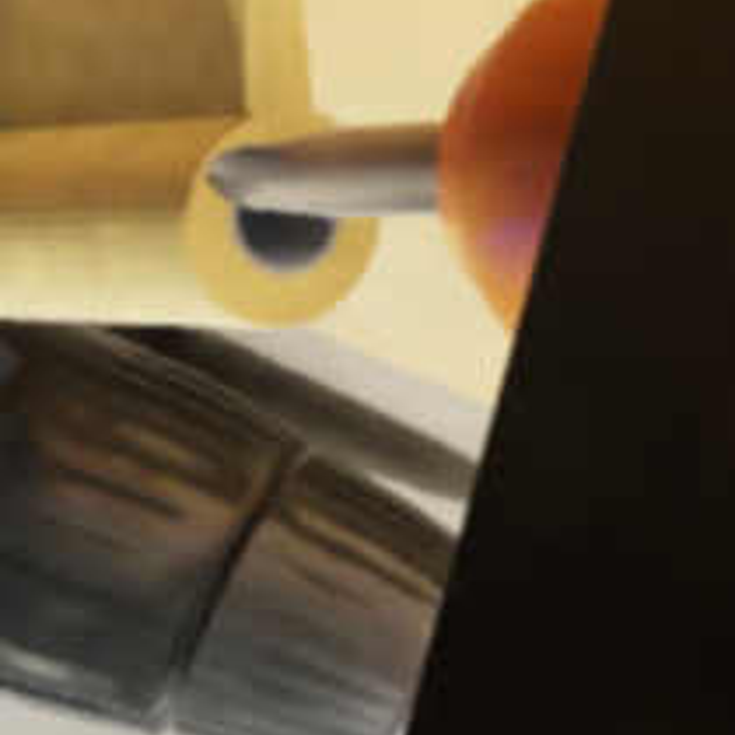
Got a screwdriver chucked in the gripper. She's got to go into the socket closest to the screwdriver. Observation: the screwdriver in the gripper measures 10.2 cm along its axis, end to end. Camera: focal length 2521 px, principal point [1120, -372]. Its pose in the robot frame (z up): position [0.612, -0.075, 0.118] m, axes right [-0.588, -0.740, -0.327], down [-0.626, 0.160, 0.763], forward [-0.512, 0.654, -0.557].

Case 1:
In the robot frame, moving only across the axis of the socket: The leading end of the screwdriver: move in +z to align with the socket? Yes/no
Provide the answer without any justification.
No
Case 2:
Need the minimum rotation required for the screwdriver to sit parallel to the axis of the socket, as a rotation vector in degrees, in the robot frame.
[1, 0, 1]
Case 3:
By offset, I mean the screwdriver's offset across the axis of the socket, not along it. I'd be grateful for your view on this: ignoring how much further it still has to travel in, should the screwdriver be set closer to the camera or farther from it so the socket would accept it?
farther
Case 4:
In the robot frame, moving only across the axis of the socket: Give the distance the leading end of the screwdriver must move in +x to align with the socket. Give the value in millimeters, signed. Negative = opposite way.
-10.0
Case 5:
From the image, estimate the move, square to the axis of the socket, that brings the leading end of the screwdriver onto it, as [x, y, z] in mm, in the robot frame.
[-10.0, 0.0, -2.4]
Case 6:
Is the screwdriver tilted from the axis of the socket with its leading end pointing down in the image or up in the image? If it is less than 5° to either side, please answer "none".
none
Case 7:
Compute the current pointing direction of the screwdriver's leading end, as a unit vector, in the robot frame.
[0.01, 1.00, -0.01]
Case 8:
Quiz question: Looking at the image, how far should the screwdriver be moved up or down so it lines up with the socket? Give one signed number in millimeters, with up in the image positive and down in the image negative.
-3.2 mm
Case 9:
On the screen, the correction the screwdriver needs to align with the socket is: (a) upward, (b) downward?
(b) downward
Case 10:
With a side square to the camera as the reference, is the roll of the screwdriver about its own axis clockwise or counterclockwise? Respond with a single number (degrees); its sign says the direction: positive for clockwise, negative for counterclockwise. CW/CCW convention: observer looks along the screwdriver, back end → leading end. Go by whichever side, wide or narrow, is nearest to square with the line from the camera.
-8
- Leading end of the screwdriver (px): [210, 172]
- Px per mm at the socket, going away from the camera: 12.6
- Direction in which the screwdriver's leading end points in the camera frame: [-0.74, 0.14, 0.65]
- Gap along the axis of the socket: 6.9 mm
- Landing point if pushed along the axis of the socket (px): [160, 174]
